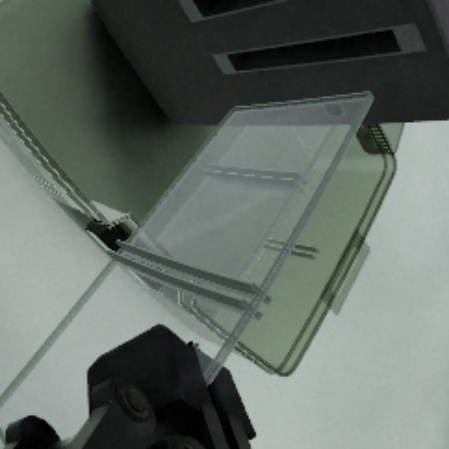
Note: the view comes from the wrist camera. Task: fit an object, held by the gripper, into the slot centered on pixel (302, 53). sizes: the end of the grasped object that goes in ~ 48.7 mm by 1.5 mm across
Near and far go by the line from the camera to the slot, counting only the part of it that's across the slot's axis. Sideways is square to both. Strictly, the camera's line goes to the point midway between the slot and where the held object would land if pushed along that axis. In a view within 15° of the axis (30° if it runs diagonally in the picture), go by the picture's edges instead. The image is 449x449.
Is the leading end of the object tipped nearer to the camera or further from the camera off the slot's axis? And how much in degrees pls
0°
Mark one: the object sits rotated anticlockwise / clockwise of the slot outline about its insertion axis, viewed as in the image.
anticlockwise
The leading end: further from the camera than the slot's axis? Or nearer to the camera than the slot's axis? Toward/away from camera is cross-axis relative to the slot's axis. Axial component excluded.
Further
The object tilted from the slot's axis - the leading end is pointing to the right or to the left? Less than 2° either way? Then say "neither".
neither
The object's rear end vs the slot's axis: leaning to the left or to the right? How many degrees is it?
Right, 1°
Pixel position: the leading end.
[295, 102]
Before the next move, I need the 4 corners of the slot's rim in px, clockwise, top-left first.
[225, 54], [392, 29], [401, 51], [236, 71]
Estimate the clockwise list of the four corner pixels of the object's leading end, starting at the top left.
[232, 107], [372, 91], [375, 95], [235, 110]
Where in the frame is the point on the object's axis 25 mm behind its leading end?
[246, 173]
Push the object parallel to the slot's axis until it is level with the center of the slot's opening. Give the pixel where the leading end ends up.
[304, 90]
